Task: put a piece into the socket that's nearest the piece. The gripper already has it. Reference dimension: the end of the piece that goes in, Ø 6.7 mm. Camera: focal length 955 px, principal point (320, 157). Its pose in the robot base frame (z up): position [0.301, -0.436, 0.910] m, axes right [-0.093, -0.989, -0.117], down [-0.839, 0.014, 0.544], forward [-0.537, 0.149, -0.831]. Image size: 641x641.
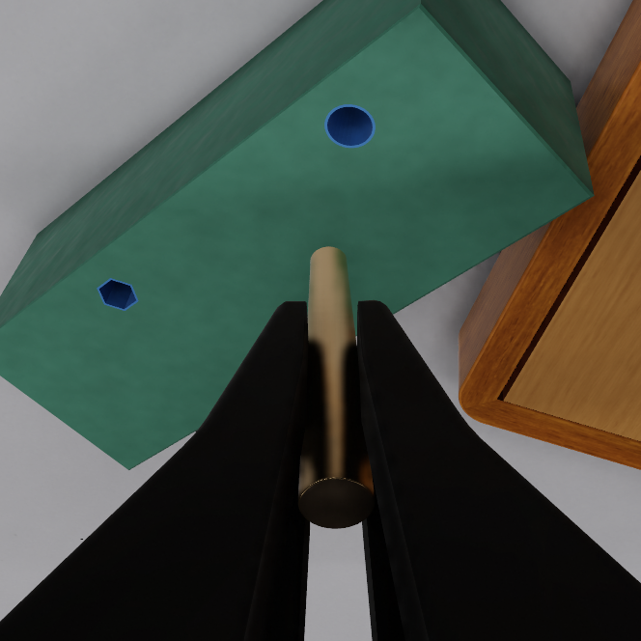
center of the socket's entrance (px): (349, 126)
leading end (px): (328, 261)
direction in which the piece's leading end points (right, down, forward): [-0.01, -0.51, 0.86]
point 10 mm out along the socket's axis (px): (343, 159)
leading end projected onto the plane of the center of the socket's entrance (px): (350, 138)
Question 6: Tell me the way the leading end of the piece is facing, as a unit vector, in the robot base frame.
[-0.04, 0.13, -0.99]
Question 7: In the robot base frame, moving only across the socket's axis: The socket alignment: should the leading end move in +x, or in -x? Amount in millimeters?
+x, 2.3 mm
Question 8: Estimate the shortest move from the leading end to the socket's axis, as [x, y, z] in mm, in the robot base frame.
[2.3, -0.1, 0.0]
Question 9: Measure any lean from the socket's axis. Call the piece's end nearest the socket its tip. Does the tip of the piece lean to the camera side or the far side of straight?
It leans to the far side, by 4°.
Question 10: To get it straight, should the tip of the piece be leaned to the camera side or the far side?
Lean it 4° to the camera side.
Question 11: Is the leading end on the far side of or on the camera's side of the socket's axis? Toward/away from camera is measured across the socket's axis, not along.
far side
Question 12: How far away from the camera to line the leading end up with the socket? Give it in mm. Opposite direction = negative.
-2.2
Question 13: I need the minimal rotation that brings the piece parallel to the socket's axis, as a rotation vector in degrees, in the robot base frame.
[-8, -2, 0]
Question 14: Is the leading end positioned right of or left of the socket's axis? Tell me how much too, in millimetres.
right, 0.4 mm
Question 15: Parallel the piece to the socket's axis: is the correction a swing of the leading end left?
no
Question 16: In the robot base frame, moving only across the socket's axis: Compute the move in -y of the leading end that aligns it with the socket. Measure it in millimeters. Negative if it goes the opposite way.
0.1
